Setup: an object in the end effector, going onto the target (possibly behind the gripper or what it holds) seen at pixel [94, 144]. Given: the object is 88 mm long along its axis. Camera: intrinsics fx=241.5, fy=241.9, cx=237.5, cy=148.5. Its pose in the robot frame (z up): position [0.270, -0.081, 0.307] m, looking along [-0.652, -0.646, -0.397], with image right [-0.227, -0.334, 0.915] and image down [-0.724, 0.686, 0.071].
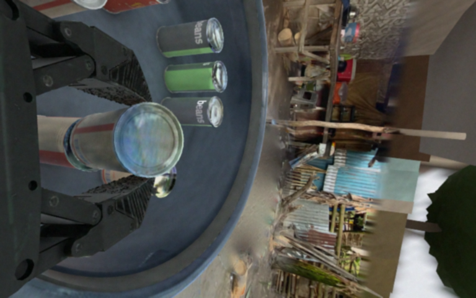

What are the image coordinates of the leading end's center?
(102, 141)

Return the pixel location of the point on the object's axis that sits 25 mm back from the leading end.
(113, 141)

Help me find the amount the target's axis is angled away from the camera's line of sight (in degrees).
36

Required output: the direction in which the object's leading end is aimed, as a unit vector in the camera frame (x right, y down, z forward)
[-0.76, -0.01, 0.65]

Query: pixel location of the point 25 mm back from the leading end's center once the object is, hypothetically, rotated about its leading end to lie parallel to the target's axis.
(122, 143)

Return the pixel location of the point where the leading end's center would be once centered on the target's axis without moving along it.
(101, 145)

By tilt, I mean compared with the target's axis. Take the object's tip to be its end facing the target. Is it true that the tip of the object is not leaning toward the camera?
Yes

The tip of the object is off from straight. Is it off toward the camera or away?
away

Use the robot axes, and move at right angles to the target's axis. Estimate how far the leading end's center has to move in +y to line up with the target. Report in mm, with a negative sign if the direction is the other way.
2.6

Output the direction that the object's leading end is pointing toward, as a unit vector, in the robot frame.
[-0.25, -0.18, -0.95]

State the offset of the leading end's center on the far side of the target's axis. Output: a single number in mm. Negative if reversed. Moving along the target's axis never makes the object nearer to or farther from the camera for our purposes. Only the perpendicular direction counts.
0.2

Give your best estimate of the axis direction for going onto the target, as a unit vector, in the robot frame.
[0.00, 0.00, -1.00]

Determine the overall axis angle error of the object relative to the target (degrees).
18
